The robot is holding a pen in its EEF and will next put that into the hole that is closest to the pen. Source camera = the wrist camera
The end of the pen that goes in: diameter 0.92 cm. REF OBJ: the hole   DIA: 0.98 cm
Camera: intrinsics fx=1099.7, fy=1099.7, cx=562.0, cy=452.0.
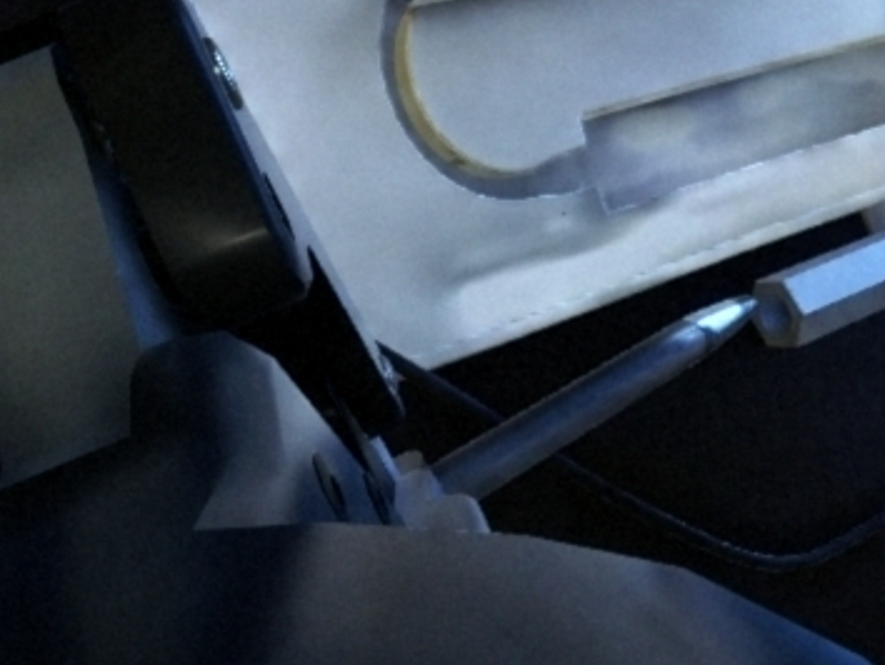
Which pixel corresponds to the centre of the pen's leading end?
[749, 303]
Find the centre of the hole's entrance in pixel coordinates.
[775, 314]
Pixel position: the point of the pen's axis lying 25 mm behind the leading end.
[679, 346]
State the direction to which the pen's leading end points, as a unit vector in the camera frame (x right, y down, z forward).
[0.68, -0.43, 0.60]
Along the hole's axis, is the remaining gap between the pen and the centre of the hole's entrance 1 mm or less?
no
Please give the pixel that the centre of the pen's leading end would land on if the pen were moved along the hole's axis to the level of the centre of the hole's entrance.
[764, 297]
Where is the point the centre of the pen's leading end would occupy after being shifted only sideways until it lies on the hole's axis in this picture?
[759, 321]
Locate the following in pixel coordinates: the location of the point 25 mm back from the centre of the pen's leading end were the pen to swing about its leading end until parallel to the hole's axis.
[661, 339]
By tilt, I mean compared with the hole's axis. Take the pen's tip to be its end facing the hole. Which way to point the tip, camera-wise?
Toward the camera.
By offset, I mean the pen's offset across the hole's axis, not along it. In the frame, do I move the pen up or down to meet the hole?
down
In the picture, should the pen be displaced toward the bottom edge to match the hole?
Yes
